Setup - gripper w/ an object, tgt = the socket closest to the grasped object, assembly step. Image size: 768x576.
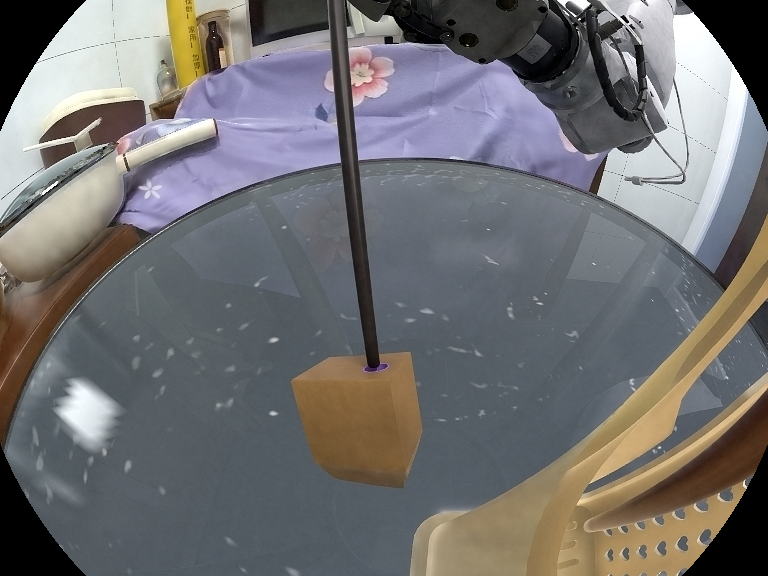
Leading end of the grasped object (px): (374, 367)
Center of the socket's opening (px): (376, 367)
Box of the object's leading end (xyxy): [367, 365, 380, 369]
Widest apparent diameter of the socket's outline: 24 px
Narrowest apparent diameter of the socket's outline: 7 px
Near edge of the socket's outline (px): (376, 371)
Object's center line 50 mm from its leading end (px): (352, 191)
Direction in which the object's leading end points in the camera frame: [0.12, 0.99, 0.02]
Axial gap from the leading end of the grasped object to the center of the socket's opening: 0 mm
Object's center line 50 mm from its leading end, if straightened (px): (344, 192)
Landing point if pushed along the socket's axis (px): (374, 367)
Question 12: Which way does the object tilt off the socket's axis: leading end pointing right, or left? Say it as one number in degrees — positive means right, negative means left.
-3
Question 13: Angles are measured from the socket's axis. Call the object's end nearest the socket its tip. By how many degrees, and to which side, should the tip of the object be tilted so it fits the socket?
3° to the right
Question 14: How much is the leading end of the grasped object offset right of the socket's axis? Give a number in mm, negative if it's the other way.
-1
